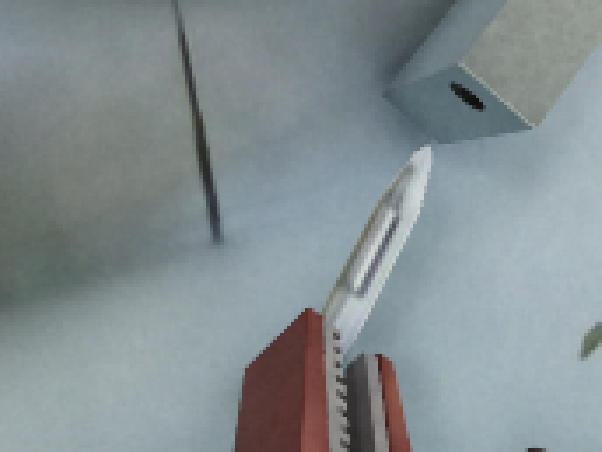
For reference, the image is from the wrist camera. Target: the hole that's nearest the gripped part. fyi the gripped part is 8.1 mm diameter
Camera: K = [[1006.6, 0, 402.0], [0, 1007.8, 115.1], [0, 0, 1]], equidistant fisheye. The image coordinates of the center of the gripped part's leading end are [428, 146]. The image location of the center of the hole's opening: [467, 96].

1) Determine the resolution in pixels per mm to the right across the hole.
4.9

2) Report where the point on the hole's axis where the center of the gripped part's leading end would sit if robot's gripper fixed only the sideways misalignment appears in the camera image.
[428, 146]

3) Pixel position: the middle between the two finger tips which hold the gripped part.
[318, 369]

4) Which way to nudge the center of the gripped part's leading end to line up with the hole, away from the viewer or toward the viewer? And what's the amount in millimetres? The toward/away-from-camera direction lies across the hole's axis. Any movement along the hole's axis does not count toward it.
Hard to tell from this view: somewhere between 4 mm toward and 8 mm away. I'd look again from closer, or from another side.

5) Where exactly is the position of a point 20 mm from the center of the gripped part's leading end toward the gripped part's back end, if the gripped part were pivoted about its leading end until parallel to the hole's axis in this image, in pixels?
[367, 225]

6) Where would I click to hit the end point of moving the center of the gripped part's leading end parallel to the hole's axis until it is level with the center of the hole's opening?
[467, 96]

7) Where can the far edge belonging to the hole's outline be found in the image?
[463, 100]

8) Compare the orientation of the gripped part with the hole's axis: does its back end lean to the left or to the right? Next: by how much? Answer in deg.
Right, 10°

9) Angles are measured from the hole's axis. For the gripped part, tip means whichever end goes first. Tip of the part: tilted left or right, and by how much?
Left by 10°

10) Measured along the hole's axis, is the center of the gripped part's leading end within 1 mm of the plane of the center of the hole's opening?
No

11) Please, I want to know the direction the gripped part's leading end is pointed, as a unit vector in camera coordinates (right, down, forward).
[0.43, -0.81, 0.41]

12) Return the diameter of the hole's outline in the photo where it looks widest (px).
44 px

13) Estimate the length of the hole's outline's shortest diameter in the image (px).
12 px

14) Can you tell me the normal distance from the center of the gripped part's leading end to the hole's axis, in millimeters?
0 mm
